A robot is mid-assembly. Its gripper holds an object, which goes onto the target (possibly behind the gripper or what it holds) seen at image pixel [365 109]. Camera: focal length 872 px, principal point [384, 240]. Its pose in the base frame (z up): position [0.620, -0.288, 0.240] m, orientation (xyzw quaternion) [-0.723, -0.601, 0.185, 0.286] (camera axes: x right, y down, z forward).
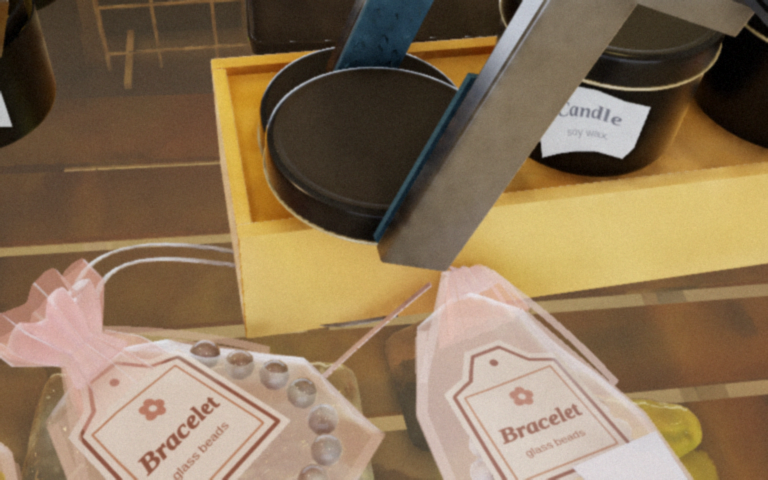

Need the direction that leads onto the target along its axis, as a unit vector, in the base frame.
[0.00, 0.00, -1.00]

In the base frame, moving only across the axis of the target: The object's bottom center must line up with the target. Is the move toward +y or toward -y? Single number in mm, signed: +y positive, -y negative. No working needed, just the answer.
+1

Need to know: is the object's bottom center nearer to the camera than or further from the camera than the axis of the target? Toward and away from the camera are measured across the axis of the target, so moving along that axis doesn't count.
Nearer

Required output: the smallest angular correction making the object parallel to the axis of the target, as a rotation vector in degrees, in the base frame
[1, 4, 0]

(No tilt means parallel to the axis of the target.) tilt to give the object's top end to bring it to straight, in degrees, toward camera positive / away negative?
+4°

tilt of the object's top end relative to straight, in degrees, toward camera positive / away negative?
-4°
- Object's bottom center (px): [381, 161]
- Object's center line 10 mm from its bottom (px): [383, 134]
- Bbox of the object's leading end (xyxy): [262, 90, 497, 247]
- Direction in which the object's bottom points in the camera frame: [-0.07, 0.69, 0.72]
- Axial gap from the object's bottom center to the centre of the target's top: 4 mm
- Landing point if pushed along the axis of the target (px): [380, 171]
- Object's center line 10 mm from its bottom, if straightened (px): [384, 136]
